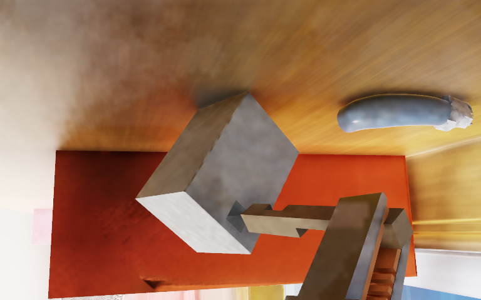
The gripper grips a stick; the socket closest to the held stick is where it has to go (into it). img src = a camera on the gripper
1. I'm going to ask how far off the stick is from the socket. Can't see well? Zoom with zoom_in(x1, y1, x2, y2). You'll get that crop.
zoom_in(190, 180, 300, 290)
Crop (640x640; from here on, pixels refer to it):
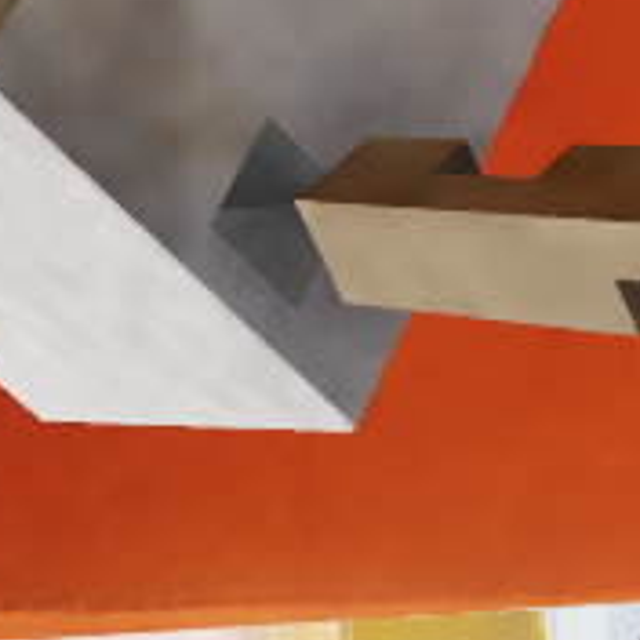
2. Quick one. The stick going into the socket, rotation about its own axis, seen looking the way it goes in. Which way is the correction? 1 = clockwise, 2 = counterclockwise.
2
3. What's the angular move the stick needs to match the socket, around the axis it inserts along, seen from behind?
20 degrees counterclockwise
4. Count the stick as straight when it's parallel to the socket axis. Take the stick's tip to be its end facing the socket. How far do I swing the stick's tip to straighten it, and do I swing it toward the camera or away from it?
3°, toward the camera
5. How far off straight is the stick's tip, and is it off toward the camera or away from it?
3°, away from the camera
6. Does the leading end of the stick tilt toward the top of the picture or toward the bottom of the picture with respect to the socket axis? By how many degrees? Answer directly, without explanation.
5 degrees up
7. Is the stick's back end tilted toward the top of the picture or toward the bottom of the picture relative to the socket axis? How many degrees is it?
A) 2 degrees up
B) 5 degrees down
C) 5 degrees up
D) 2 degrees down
B
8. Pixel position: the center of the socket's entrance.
(283,213)
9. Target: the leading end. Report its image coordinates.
(357,218)
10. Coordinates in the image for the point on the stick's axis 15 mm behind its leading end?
(491,228)
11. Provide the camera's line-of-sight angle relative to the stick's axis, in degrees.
40
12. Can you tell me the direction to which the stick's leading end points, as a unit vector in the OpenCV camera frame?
[-0.62, 0.08, 0.78]
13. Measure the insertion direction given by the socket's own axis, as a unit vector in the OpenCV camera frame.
[-0.67, 0.16, 0.73]
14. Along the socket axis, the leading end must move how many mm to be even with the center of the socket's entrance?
8.7 mm
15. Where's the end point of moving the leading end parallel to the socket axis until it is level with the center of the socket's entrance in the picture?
(281,223)
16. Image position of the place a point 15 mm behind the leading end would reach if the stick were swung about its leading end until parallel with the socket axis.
(499,210)
